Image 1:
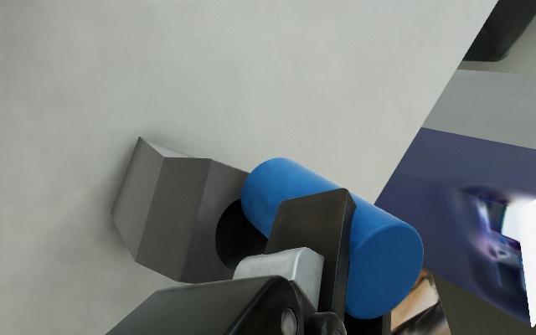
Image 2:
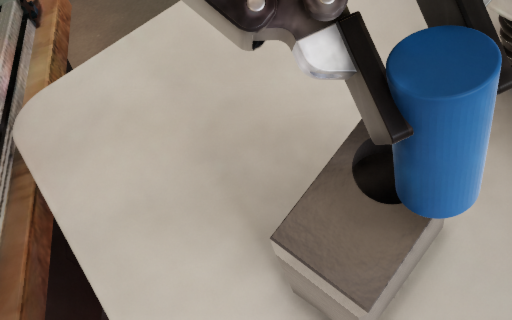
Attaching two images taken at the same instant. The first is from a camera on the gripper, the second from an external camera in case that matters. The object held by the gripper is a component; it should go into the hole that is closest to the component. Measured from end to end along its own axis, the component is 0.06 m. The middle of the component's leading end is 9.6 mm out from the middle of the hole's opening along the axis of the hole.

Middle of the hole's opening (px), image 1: [247, 234]
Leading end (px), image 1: [274, 193]
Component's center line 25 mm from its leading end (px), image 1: [311, 219]
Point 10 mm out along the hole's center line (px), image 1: [264, 238]
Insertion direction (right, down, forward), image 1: [-0.66, -0.03, 0.75]
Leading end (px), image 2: [436, 185]
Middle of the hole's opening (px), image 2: [390, 167]
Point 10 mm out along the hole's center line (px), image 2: [394, 158]
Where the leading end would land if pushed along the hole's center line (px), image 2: [430, 192]
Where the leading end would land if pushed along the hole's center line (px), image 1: [258, 191]
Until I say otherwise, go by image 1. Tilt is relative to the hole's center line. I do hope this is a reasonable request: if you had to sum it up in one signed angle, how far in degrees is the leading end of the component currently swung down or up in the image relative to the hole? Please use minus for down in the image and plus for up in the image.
+18°
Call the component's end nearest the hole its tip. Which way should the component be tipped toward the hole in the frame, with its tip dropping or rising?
dropping
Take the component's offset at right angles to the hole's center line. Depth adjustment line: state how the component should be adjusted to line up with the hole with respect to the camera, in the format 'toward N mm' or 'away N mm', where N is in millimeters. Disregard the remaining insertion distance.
toward 1 mm
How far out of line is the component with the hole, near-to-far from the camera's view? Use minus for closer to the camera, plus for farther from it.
+1 mm
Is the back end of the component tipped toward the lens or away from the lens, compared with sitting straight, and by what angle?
Toward the lens, 8°
